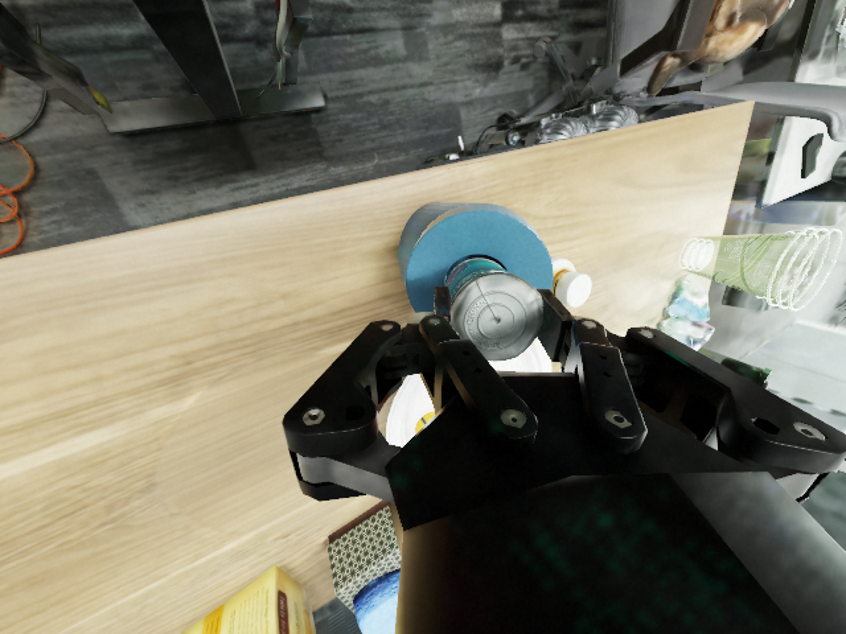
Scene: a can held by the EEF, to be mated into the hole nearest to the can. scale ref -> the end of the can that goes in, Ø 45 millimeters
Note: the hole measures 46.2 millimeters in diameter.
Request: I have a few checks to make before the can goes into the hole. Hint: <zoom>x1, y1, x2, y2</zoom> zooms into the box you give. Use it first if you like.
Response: <zoom>340, 190, 550, 400</zoom>
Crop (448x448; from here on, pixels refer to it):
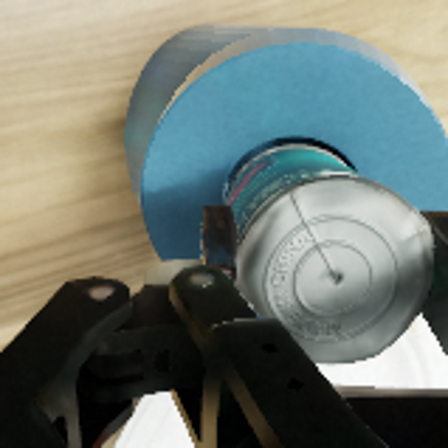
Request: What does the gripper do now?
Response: Swing the can's rear end 8° left and 12° farther from the camera, pivoting on its leading end. Shift the can 0.8 mm farther from the camera. Then slide it straight in.
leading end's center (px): (292, 215)
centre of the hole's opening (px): (292, 203)
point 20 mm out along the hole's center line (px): (292, 230)
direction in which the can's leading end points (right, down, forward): [0.02, -0.30, 0.95]
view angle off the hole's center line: 24°
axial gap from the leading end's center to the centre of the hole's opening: 11.2 mm
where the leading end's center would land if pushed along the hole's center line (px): (292, 201)
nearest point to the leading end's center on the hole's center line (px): (292, 218)
